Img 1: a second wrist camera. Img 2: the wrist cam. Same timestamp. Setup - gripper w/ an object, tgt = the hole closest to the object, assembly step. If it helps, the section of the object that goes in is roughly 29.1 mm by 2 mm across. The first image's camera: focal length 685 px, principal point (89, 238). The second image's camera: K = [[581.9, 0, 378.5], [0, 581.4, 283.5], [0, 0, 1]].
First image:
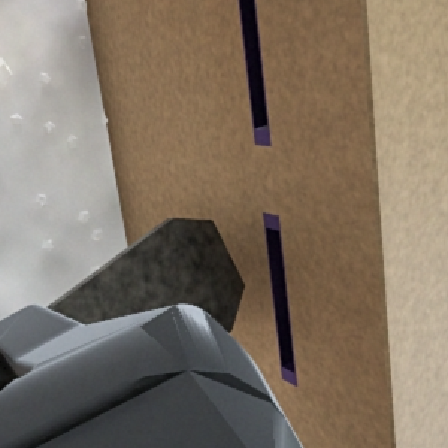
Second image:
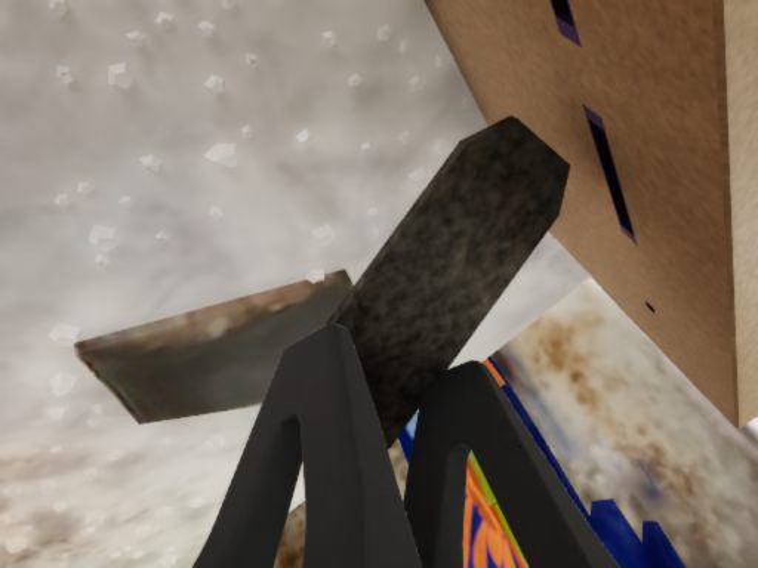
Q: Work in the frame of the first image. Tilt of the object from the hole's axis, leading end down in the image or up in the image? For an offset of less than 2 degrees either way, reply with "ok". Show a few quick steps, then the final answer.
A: Leading end at (225, 253)
10 mm back along its center line: (194, 280)
If it were straight, that would be at (185, 267)
The difference has a component of 15.5 px down in the image
At about 5.03 px/mm, that's 15.5 / 5.03 = 3.1 mm
Its rear end leans asin(3.1 / 10) = 18° that way, so its leading end points up in the image
Answer: up
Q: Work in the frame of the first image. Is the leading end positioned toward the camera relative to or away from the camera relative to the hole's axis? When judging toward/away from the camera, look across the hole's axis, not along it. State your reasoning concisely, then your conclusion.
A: The first image: leading end at (225, 253), hole at (280, 301)
The second image: leading end at (542, 141), hole at (613, 183)
Let g be the gap along the axis, d the offset away from the first image's camera, and s the offset downward in the first image
s ≈ -13.2 mm
In the first image it looks 6.0 mm out along the axis: 0.82 g + 0.58 d + 0.03 s = 6.0
In the second image it looks -12.9 mm across the axis (down is positive): -0.49 d + 0.87 s = -12.9
Solving: g = 5.8 mm, d = 2.9 mm
Answer: away
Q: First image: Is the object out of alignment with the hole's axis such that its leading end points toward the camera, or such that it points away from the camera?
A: away
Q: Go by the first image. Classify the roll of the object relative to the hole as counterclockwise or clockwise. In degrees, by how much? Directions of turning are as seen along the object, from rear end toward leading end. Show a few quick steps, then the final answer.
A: Across its leading end, its midline runs from (206, 215) to (244, 289)
Matched to the hole, that would run from (211, 215) to (239, 288)
So it's rolled about 9° counterclockwise
Answer: counterclockwise, 9 degrees
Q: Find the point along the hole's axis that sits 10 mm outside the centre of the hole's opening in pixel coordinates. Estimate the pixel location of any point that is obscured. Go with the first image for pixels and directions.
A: (241, 317)
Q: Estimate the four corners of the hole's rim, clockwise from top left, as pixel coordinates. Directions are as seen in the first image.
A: (265, 227), (279, 230), (294, 373), (281, 366)
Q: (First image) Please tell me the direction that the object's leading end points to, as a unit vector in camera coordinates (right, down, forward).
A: [0.72, -0.54, 0.44]
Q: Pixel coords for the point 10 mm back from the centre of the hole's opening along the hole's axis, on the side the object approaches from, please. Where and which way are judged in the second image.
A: (565, 218)
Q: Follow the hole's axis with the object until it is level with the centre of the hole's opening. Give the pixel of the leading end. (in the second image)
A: (570, 119)
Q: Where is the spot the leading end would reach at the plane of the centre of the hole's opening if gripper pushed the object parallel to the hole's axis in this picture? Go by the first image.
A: (248, 245)
